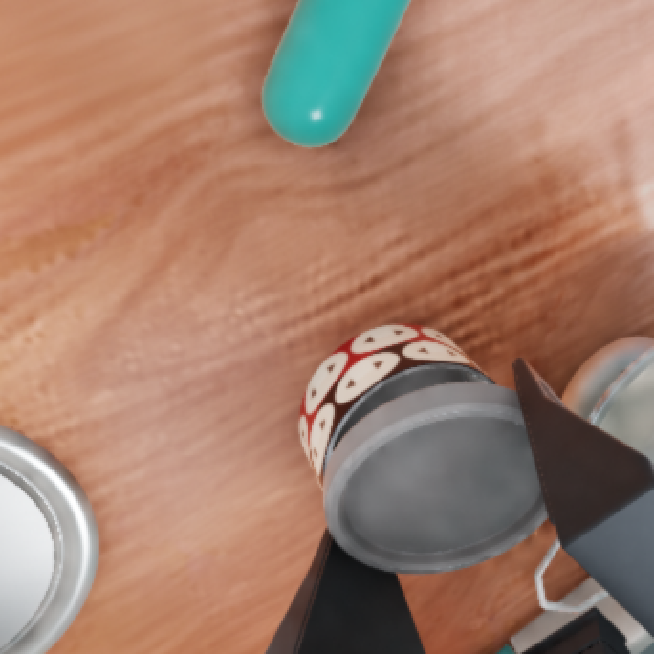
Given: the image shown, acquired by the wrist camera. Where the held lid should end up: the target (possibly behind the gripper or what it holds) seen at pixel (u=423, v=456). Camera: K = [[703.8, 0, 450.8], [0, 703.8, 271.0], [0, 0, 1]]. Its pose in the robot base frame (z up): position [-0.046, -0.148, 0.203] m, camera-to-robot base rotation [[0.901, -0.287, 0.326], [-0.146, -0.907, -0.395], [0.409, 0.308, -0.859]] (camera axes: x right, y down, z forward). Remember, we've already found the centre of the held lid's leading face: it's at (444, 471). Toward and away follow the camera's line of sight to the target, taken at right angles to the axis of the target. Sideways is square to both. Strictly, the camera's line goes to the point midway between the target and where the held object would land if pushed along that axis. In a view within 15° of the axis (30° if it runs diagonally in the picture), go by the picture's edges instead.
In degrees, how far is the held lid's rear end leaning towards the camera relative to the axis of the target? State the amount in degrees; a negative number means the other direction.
-7
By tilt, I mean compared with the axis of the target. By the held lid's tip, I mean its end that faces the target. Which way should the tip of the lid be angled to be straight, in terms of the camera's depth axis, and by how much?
Away from the camera, 7°
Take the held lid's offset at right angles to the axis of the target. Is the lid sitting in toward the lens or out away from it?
in
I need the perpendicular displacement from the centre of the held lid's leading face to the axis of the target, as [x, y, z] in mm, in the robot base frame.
[0.2, -7.5, 0.0]
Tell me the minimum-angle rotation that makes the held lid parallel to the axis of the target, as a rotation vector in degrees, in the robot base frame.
[-12, 13, 0]
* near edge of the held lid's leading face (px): (388, 400)
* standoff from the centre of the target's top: 19.3 mm
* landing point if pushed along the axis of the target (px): (418, 436)
